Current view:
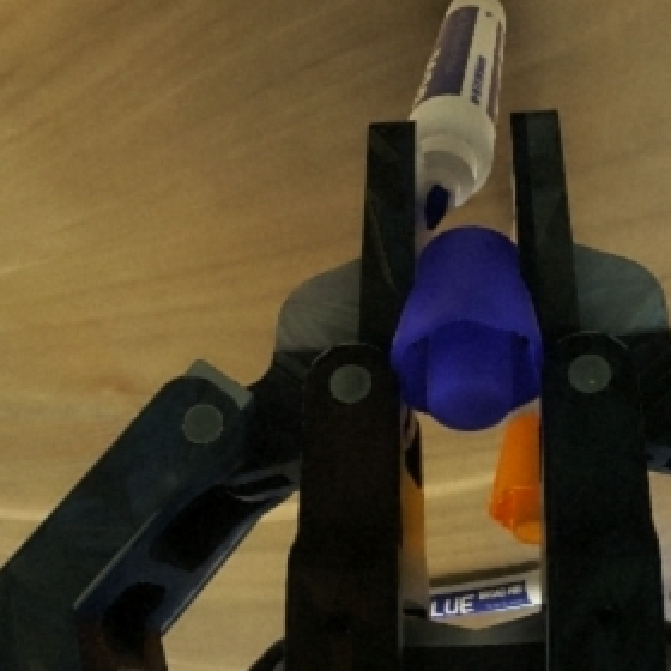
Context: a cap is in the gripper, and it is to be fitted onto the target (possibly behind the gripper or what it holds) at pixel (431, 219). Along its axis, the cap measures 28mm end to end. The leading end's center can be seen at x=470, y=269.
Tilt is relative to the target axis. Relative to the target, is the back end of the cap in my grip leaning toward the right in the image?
Yes
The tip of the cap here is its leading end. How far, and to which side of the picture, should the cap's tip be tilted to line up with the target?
3.9° to the right
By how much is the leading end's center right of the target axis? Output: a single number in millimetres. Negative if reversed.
+7
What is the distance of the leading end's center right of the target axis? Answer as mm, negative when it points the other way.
+7
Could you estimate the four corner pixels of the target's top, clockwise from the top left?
x=431, y=204, x=448, y=215, x=431, y=234, x=414, y=223
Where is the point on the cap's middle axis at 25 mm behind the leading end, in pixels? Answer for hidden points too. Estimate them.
x=469, y=386
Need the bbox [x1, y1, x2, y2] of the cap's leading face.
[417, 225, 524, 310]
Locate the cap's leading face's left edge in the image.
x=417, y=262
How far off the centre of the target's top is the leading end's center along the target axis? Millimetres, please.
11 mm
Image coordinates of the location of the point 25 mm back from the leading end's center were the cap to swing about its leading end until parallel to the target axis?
x=454, y=386
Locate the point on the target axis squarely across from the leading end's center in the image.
x=422, y=258
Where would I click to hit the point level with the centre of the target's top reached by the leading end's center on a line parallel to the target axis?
x=476, y=229
